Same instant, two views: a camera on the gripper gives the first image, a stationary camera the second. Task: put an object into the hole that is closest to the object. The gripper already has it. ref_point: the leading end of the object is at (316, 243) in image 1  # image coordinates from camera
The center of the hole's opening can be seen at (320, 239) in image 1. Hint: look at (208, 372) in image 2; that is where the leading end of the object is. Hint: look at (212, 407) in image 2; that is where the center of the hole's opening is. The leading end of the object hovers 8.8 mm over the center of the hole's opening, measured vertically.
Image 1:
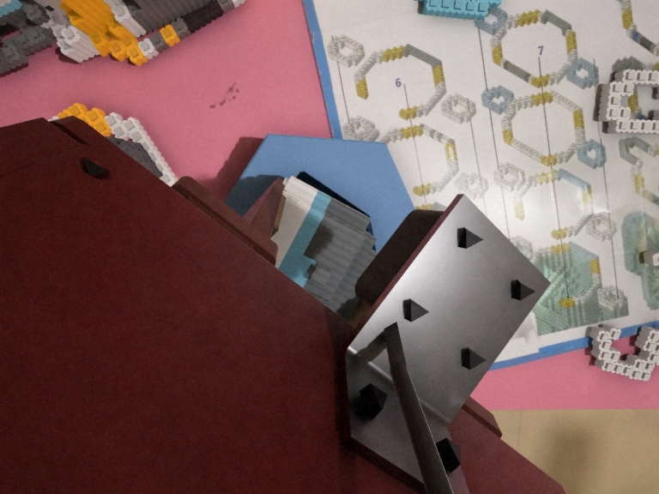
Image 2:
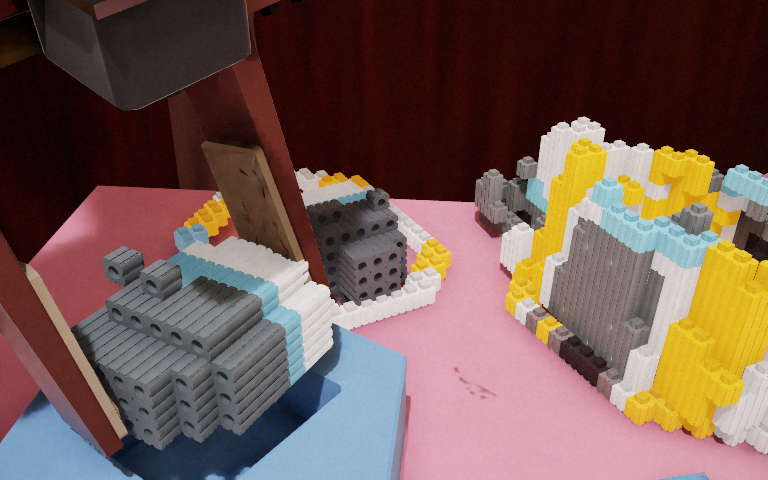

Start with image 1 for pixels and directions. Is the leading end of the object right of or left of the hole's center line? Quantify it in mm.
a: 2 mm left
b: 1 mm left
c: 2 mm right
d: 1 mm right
a

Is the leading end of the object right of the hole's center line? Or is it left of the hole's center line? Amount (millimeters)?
left, 2 mm

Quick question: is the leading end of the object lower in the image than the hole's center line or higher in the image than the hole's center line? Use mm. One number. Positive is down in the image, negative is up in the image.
1

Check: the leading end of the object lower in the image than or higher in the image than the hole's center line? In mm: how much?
lower, 1 mm

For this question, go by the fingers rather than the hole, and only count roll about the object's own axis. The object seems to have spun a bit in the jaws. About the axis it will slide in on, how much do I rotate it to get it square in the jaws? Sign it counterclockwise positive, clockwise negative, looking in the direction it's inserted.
-13°

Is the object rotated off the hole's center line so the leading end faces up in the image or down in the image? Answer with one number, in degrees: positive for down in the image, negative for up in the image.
-1

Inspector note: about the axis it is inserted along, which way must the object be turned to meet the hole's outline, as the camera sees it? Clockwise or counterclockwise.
clockwise

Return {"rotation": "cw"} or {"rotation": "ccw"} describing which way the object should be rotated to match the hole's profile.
{"rotation": "cw"}

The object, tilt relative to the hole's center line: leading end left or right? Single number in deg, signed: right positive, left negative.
-1
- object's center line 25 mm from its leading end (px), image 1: (318, 255)
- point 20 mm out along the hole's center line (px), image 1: (321, 246)
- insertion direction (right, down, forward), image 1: [-0.05, -0.17, 0.99]
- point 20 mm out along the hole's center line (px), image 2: (203, 338)
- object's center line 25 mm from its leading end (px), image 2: (193, 281)
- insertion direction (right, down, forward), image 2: [-0.01, 0.87, 0.49]
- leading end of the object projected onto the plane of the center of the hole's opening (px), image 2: (212, 402)
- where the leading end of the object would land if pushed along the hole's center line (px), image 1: (316, 240)

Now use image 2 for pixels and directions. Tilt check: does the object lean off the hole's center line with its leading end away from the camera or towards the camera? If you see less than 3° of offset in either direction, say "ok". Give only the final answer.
ok
